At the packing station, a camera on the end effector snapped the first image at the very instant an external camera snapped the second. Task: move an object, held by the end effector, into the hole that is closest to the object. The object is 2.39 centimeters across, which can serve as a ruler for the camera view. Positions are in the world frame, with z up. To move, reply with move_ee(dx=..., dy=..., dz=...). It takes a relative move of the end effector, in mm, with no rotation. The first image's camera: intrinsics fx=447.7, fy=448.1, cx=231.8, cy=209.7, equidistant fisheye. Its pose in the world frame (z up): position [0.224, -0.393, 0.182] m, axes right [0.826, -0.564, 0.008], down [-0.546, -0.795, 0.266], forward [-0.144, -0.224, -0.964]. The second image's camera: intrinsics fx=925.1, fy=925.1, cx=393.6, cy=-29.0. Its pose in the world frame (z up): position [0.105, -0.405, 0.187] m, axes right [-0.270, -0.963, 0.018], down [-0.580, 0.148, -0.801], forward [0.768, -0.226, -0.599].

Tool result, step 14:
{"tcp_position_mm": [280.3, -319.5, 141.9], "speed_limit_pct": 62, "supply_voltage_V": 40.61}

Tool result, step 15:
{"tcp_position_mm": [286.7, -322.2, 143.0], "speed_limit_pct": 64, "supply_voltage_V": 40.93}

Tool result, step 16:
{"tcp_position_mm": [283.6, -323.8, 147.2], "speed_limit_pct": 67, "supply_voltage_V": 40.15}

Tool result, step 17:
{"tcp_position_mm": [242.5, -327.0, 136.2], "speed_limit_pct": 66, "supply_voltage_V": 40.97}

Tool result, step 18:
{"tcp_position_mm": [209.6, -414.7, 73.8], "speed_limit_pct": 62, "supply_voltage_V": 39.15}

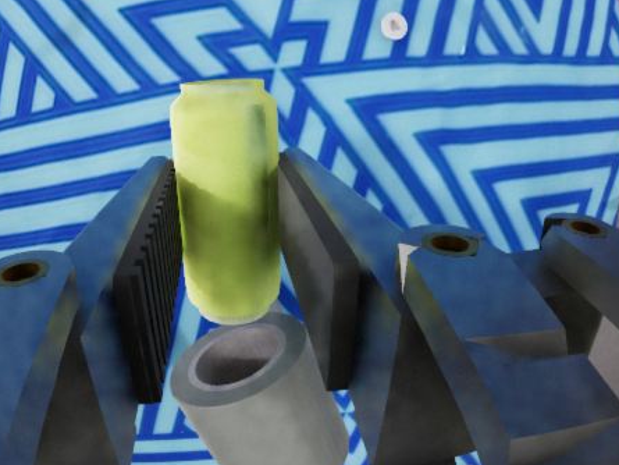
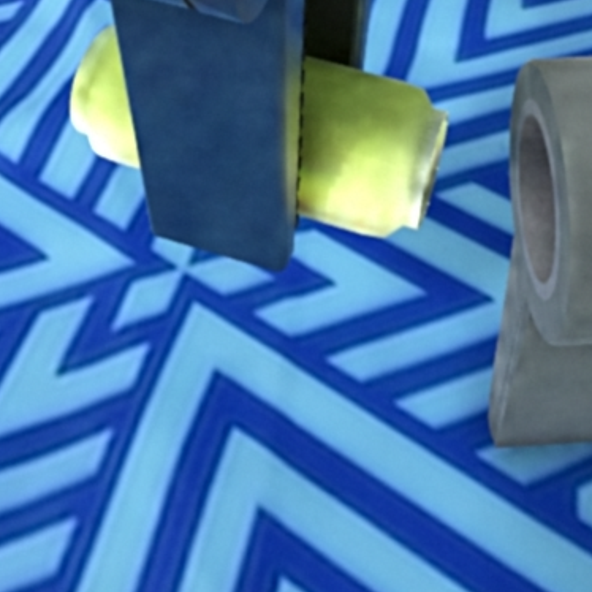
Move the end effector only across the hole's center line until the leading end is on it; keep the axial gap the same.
move_ee(dx=-5.6, dy=1.1, dz=-0.4)
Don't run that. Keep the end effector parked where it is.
move_ee(dx=0.0, dy=0.0, dz=0.0)
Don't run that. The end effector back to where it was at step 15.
move_ee(dx=77.1, dy=92.5, dz=69.2)
